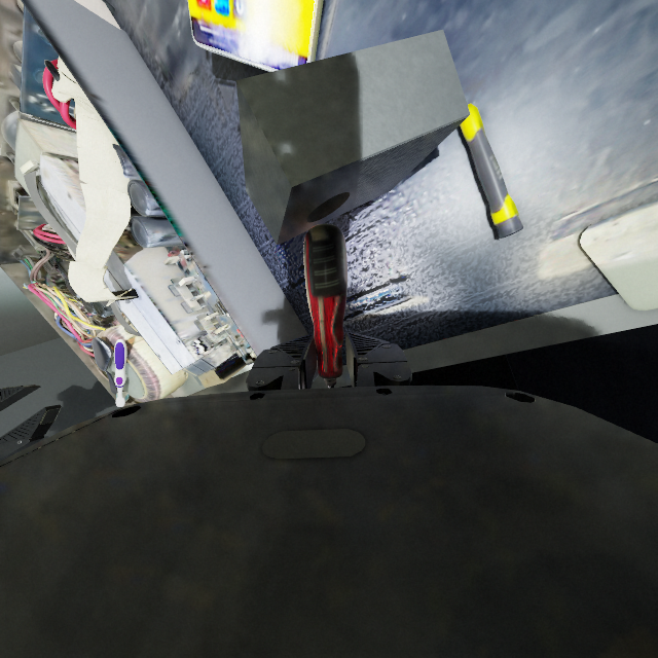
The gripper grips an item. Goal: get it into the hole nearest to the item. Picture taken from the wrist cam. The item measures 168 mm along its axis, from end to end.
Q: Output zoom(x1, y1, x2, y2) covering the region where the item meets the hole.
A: zoom(220, 140, 470, 390)
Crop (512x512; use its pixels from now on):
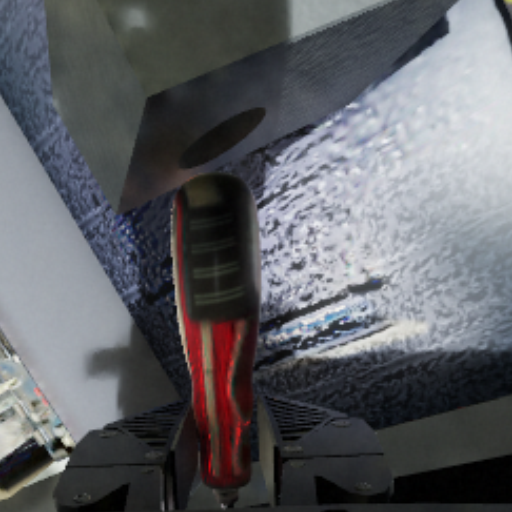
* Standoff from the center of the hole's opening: 5.6 mm

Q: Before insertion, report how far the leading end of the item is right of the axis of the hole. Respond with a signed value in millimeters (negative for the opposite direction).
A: -7.2

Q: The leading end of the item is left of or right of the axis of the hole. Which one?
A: Left
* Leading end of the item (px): x=213, y=173
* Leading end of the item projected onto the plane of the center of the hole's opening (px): x=205, y=158

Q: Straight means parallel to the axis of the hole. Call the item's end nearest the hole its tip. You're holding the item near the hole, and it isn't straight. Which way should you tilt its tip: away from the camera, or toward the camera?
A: toward

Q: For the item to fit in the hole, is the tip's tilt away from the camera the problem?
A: Yes

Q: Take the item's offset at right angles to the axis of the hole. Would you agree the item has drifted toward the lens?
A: No

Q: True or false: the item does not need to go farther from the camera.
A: True
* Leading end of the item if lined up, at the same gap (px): x=229, y=156

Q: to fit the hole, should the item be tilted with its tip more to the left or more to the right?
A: left
